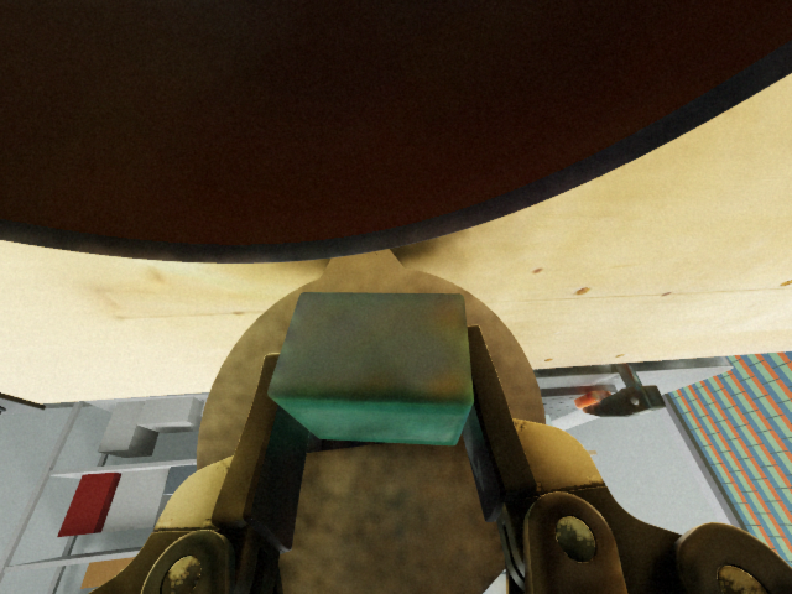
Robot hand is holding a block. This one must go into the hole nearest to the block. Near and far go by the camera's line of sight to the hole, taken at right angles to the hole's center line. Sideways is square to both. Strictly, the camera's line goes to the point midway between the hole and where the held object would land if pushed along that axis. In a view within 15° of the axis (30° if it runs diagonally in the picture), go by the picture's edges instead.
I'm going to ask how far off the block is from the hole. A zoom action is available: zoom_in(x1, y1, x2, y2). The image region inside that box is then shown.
zoom_in(130, 214, 510, 594)
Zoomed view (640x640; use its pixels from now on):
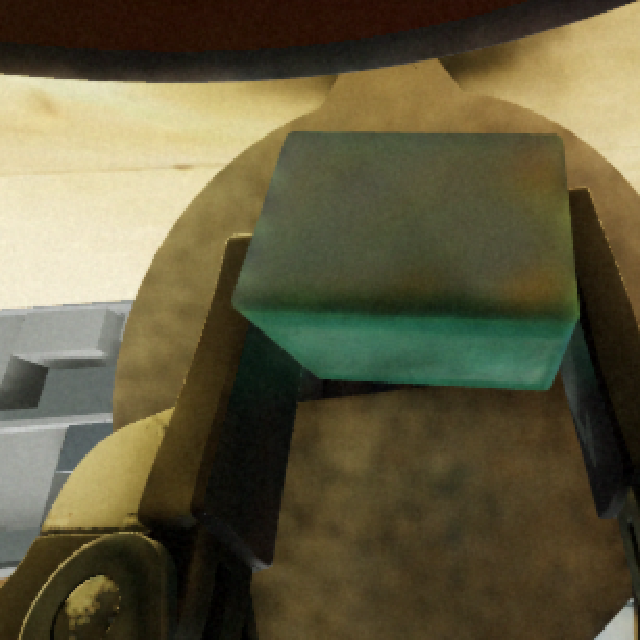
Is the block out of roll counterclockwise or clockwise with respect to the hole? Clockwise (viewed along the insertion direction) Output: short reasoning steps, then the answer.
Across its leading end, its midline runs from (330, 305) to (547, 314)
Matched to the hole, that would run from (328, 323) to (544, 296)
So it's rolled about 10° clockwise
Final answer: Clockwise
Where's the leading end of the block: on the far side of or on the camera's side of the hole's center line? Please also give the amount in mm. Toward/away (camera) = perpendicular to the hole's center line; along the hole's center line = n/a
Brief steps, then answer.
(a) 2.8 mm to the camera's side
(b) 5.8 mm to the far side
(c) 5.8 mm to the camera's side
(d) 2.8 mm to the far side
Leading end at (436, 310), hole at (404, 308)
Gap along the axis ≈ 10.7 mm
Pushed straight in, it lands at (440, 324)
Its miss has a component of 28.8 px towards the camera
Scale that way ≈ 4.99 px/mm
Offset = 28.8 / 4.99 = 5.8 mm
Final answer: c
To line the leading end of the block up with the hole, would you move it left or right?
Left
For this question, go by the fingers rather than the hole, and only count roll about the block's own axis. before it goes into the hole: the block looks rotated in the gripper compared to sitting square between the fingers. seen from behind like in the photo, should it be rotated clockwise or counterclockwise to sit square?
counterclockwise
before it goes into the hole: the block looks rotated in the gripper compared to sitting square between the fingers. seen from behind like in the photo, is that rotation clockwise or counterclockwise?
clockwise
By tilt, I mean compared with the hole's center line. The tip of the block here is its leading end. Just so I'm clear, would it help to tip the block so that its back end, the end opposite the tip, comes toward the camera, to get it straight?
Yes
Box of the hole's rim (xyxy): [292, 227, 525, 403]
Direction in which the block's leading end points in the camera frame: [0.06, 0.61, 0.79]
